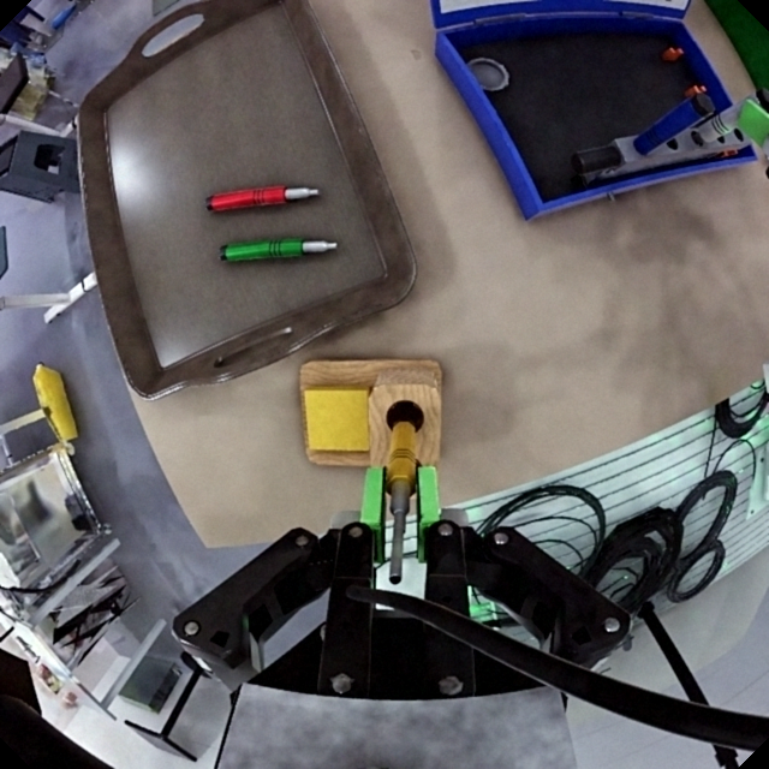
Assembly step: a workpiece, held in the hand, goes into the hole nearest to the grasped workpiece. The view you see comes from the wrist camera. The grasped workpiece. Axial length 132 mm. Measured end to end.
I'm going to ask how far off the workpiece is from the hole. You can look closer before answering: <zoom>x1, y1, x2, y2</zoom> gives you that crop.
<zoom>330, 370, 460, 500</zoom>
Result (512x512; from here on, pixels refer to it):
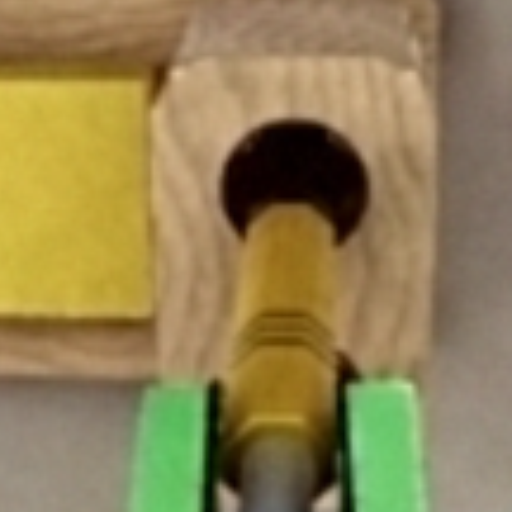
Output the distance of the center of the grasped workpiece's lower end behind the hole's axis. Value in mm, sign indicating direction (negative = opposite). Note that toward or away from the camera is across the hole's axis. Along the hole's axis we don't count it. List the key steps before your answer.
Leading end at (291, 225), hole at (294, 190)
Gap along the axis ≈ 6.5 mm
Pushed straight in, it lands at (292, 211)
Its miss has a component of 21.4 px away from the viewer
Scale that way ≈ 5.83 px/mm
Offset = 21.4 / 5.83 = 3.7 mm
So: +3.7
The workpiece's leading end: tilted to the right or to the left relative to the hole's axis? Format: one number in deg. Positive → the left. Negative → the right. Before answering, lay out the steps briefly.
Leading end at (291, 225)
50 mm back along its center line: (284, 366)
If it were straight, that would be at (282, 361)
The difference has a component of 1.9 px to the right
At about 8.0 px/mm, that's 1.9 / 8.0 = 0.2 mm
Its back end leans asin(0.2 / 50) = 0° that way
So: 0
